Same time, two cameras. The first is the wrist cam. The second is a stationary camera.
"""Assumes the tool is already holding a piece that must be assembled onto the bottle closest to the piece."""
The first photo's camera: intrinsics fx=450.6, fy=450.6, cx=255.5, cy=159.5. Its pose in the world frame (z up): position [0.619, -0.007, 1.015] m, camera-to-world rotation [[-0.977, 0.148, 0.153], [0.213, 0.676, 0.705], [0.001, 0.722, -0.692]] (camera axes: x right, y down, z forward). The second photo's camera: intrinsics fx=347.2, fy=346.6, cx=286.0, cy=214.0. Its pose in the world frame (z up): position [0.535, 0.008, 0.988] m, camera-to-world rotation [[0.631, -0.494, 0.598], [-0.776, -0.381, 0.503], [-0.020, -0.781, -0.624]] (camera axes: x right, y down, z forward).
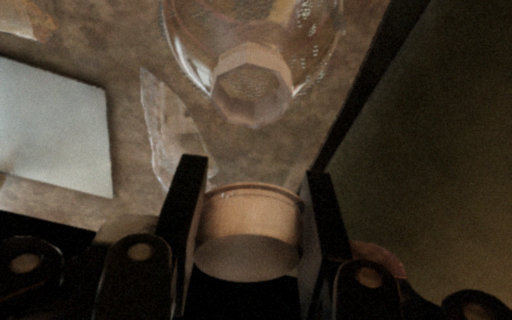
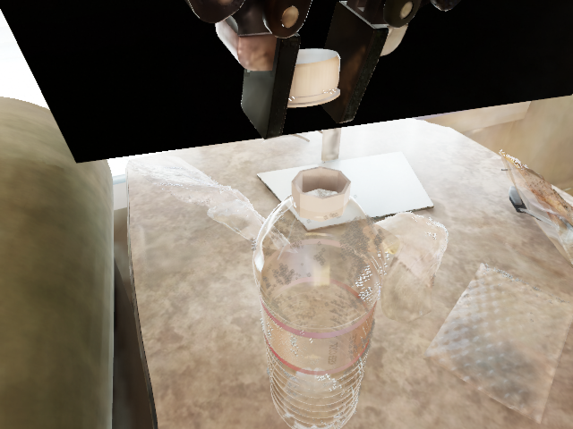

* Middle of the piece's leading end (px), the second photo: [300, 95]
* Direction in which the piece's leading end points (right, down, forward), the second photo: [0.07, 0.82, 0.57]
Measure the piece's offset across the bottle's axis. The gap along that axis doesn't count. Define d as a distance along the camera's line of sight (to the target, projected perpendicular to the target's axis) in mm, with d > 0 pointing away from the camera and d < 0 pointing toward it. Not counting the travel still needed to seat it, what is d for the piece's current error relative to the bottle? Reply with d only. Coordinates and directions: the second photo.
10.1
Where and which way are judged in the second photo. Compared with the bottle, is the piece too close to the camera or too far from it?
Too far
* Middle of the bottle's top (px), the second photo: [321, 181]
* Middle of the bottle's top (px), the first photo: [250, 98]
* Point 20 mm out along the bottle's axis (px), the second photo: [323, 137]
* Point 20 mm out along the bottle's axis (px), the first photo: [250, 144]
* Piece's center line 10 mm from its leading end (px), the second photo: [299, 68]
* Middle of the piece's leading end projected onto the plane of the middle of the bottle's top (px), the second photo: [300, 168]
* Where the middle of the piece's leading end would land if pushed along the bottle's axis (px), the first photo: [250, 131]
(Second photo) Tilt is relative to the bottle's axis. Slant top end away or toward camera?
toward
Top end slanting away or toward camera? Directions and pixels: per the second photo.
away
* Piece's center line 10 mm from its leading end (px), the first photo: [249, 246]
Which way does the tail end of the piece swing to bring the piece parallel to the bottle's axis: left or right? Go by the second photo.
Right
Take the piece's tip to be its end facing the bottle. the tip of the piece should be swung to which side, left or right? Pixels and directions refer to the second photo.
left
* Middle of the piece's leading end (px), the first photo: [250, 213]
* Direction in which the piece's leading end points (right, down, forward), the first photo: [0.00, -0.78, 0.63]
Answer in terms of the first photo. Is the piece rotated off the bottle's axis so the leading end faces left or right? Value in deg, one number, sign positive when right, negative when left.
+0.1
